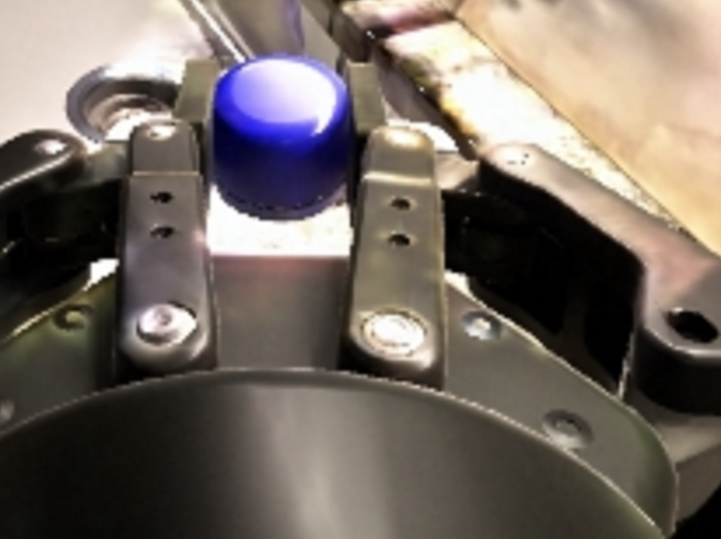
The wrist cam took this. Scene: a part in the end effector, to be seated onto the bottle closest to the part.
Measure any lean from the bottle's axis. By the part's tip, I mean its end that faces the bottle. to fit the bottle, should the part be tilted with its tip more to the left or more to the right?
left

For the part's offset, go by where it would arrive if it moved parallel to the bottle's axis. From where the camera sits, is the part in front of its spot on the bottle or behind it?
behind

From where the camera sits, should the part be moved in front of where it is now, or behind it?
in front
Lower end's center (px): (280, 171)
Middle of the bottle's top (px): (265, 219)
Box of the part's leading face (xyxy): [212, 126, 348, 223]
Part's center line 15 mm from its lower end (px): (280, 121)
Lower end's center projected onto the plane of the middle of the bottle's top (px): (274, 206)
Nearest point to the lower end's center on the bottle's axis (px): (271, 184)
